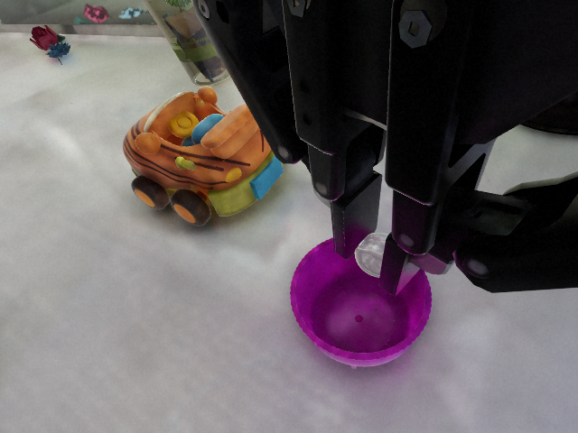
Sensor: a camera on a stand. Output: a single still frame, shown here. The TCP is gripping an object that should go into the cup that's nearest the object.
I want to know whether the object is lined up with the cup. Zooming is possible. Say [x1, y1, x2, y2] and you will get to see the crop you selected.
[190, 103, 520, 433]
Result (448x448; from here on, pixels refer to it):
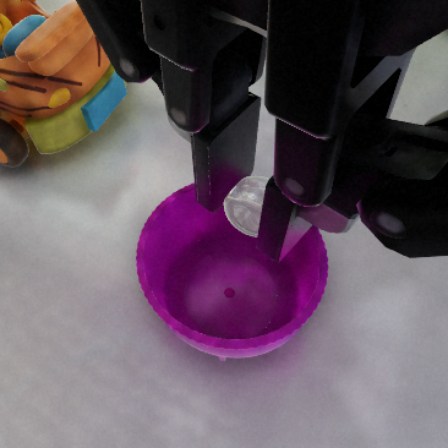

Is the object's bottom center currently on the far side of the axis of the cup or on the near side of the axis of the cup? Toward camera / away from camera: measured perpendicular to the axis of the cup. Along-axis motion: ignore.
Far side

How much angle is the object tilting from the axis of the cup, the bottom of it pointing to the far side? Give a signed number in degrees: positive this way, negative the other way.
3

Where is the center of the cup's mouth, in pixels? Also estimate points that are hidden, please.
(227, 249)

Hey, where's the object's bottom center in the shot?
(257, 209)

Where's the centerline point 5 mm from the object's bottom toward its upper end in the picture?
(258, 201)

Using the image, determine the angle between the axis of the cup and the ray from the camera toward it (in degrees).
29

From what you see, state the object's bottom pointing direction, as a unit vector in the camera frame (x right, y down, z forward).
[0.15, 0.61, 0.77]

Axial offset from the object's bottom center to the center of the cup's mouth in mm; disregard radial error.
5.0 mm

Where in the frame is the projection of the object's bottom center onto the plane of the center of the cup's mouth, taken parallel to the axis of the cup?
(257, 218)
